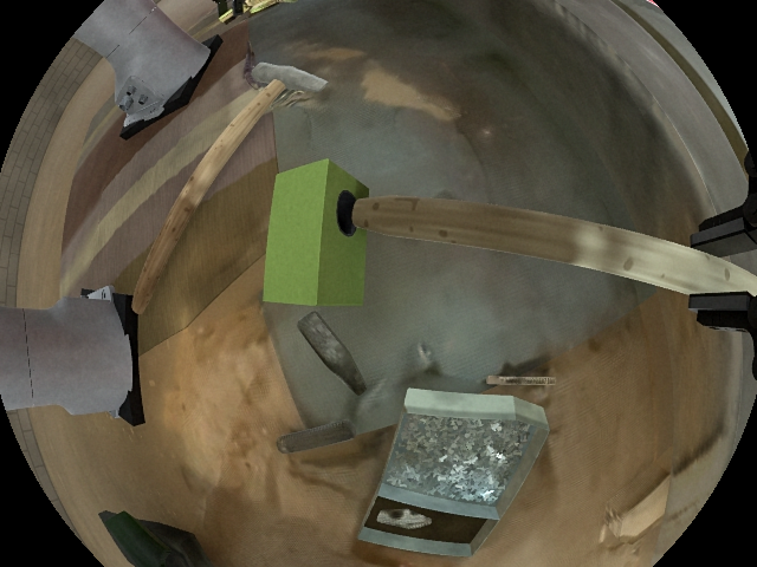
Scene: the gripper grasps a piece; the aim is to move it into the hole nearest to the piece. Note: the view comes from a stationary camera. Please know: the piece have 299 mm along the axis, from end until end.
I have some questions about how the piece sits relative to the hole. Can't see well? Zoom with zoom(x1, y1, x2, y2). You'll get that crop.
zoom(290, 110, 480, 300)
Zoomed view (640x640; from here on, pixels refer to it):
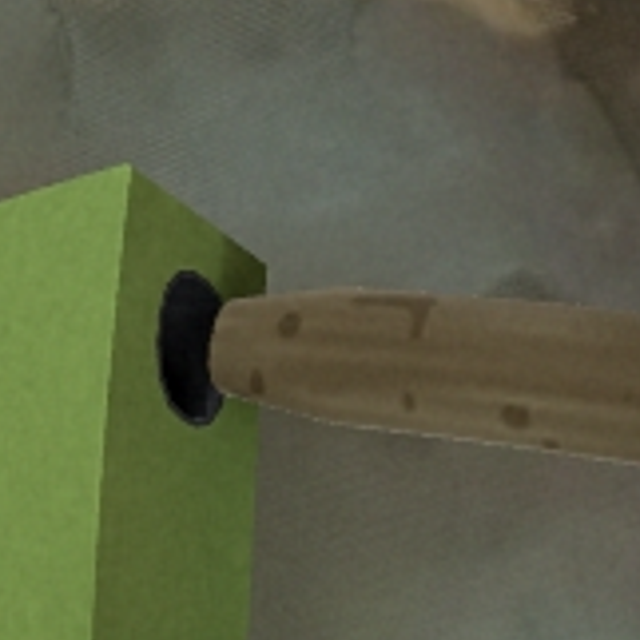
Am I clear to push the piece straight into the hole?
Not yet. Swing the piece's tail end 8.6° toward the top of the picture and 3.1° away from the viewer, pivoting on its leading end. Move the piece 0.7 mm toward the top of the picture and 5.2 mm toward the viewer. Then push it straight in.
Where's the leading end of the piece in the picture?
(232, 347)
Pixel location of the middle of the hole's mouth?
(195, 348)
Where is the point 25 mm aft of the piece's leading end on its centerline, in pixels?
(374, 356)
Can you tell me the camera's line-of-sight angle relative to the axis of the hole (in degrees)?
57.9
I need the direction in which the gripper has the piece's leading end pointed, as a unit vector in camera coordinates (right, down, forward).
[-0.88, -0.18, 0.45]
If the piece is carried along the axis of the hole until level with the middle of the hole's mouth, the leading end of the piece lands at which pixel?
(212, 349)
